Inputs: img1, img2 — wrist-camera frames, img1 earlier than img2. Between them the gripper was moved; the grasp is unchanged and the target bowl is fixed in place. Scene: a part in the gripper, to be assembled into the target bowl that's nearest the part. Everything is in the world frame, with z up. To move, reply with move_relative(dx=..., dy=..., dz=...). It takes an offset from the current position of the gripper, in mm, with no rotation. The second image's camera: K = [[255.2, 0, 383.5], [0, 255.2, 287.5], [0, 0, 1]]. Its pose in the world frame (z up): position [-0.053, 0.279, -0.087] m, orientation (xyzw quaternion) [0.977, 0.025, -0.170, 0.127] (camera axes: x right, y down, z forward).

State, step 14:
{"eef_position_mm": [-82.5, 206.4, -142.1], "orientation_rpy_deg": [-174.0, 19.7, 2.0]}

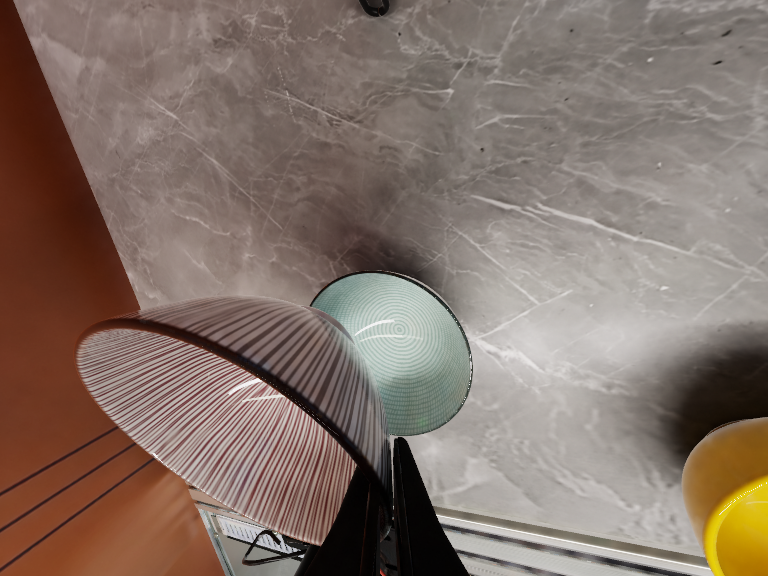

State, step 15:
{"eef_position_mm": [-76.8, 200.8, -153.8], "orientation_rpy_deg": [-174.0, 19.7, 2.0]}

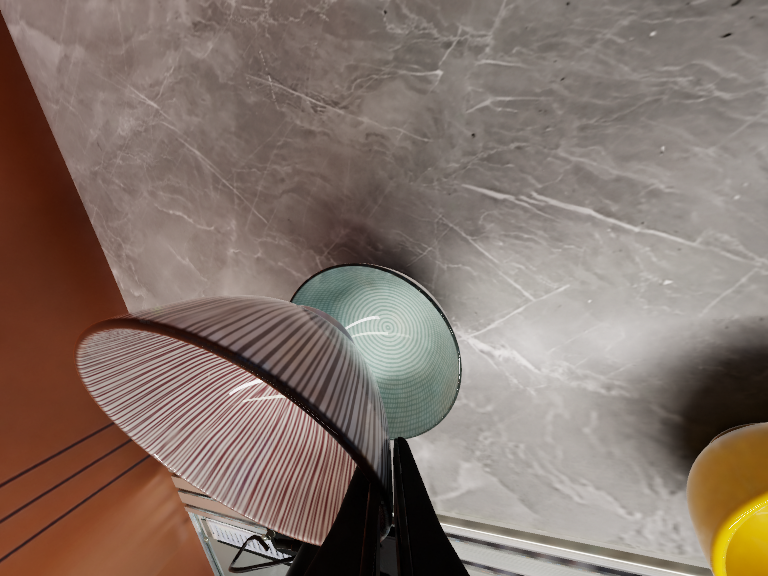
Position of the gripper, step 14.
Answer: [-82.5, 206.4, -142.1]
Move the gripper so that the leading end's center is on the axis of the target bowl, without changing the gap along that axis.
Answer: move_relative(dx=19.0, dy=-15.2, dz=0.0)
